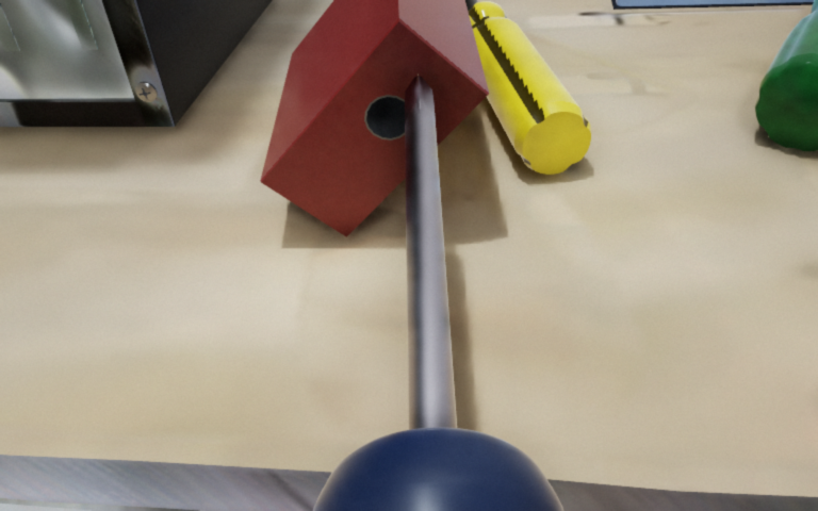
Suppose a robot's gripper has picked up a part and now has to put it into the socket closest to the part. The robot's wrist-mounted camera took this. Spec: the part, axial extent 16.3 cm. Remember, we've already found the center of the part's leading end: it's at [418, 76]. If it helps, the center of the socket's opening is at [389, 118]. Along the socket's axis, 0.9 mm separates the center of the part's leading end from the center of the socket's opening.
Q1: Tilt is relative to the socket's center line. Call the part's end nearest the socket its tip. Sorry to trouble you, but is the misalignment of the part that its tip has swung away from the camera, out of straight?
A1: No
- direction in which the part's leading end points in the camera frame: [-0.01, -0.68, 0.74]

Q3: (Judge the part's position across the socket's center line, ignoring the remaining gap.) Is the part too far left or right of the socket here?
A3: right

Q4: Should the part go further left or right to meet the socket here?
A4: left
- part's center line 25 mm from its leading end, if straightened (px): [425, 154]

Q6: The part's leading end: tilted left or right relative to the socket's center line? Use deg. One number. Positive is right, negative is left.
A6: +1

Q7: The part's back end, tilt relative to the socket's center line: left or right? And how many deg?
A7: left, 1°
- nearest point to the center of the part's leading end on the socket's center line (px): [389, 120]
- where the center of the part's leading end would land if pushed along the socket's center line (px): [417, 74]

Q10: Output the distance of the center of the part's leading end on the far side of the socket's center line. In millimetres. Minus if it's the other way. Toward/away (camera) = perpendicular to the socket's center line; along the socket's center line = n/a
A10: -7.8

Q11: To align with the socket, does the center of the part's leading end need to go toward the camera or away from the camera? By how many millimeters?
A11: away, 7.8 mm
